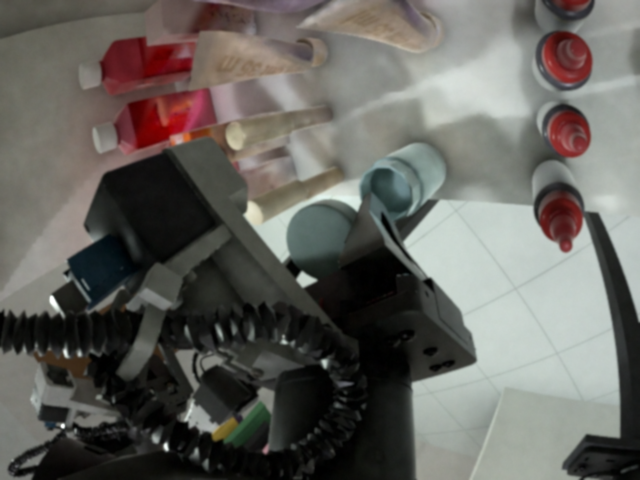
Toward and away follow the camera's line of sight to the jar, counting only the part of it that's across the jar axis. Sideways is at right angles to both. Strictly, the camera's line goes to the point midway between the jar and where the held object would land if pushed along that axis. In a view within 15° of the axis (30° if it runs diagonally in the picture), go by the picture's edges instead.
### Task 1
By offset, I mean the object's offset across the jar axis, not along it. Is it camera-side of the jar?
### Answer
No.
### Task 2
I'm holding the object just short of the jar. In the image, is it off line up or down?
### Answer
down
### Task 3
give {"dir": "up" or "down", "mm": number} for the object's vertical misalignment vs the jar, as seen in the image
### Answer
{"dir": "down", "mm": 1.5}
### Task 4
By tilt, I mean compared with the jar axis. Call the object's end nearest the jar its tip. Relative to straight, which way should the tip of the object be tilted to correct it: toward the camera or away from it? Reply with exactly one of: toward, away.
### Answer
toward
